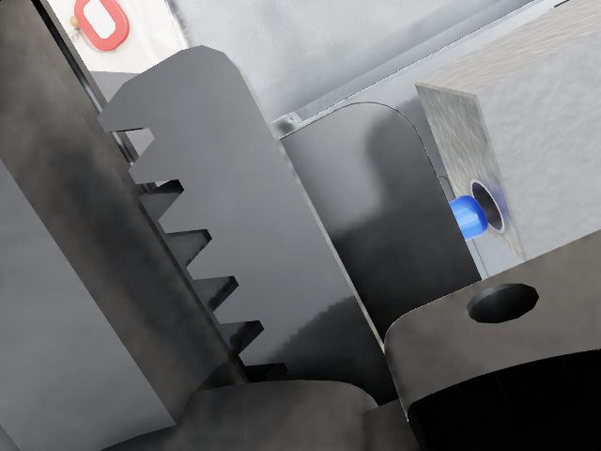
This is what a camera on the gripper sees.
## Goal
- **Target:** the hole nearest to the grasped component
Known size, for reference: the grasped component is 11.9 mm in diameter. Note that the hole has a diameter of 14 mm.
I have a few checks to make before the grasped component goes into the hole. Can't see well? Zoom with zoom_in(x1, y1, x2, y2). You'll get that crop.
zoom_in(440, 150, 540, 250)
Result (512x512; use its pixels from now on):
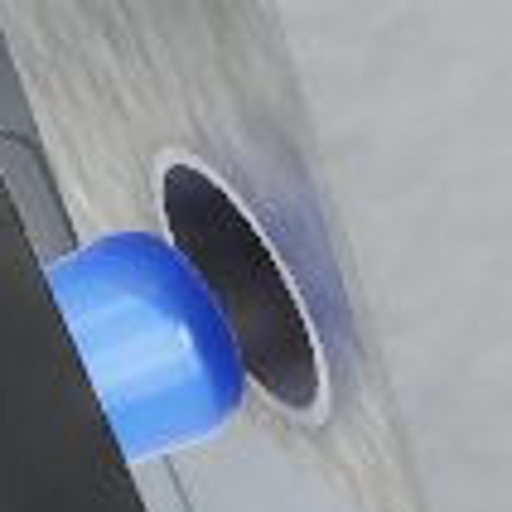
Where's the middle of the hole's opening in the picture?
[237, 286]
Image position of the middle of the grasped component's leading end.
[198, 315]
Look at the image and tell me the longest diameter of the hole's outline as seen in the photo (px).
278 px
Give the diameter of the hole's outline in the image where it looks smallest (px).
84 px
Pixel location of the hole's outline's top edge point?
[170, 166]
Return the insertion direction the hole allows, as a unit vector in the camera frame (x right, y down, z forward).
[0.89, -0.44, -0.11]
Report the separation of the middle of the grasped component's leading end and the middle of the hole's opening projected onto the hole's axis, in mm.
1.5 mm
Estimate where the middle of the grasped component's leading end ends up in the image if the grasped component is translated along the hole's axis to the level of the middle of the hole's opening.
[225, 302]
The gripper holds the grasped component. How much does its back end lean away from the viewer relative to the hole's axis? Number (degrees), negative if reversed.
1
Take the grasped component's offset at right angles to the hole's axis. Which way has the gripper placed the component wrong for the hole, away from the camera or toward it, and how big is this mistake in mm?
Away from the camera, 3.2 mm.
